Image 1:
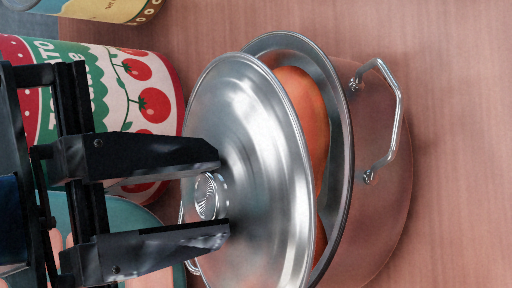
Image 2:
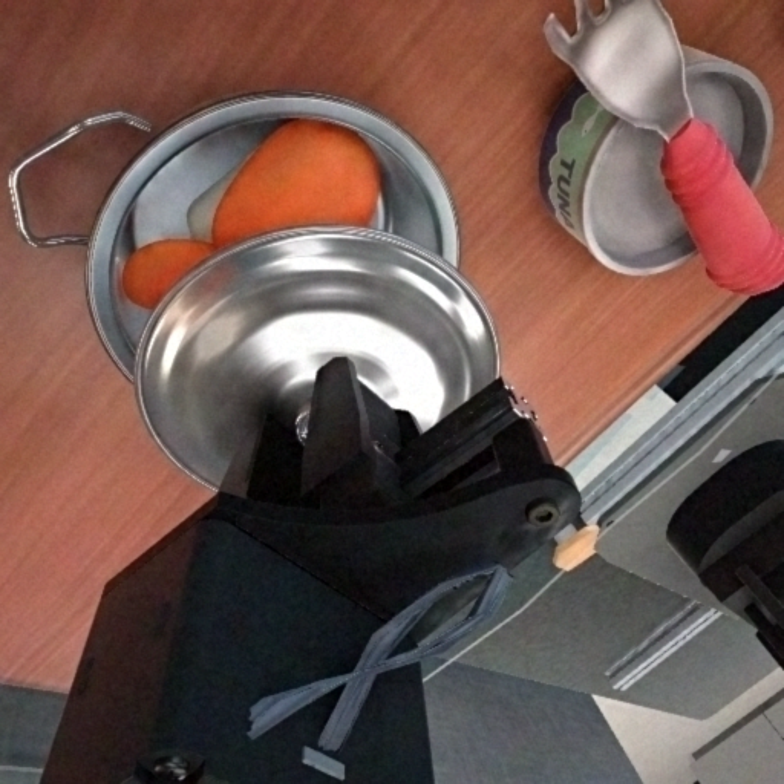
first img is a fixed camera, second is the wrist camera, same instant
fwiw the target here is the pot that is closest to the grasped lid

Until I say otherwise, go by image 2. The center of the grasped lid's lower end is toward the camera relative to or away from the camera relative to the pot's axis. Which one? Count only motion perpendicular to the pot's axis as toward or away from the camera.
away
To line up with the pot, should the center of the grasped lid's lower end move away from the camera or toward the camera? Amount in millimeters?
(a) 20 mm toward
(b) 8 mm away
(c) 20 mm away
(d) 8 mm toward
a
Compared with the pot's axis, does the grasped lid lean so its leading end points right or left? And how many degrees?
right, 11°
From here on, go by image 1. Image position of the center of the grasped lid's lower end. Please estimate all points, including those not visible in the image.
(250, 192)
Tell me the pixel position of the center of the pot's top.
(267, 171)
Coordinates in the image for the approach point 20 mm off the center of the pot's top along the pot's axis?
(218, 167)
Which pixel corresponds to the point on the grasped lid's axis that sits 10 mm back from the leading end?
(223, 195)
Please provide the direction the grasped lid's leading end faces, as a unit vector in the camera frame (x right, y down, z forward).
[0.88, -0.09, 0.47]
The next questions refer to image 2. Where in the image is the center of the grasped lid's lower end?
(323, 385)
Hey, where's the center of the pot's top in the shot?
(289, 287)
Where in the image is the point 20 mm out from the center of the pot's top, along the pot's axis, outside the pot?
(307, 327)
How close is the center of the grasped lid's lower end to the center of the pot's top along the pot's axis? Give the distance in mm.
19 mm
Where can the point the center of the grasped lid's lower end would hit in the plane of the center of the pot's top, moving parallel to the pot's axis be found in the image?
(306, 346)
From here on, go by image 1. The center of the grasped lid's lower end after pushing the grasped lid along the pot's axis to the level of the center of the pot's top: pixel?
(296, 195)
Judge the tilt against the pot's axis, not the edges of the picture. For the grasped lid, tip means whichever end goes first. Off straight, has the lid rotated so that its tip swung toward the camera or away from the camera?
Toward the camera
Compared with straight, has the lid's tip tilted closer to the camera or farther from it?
Closer to the camera.
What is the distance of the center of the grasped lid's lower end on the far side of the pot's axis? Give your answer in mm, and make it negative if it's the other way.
-19
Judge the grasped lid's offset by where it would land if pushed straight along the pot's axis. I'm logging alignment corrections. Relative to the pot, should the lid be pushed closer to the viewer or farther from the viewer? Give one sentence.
It should be pushed farther from the viewer.
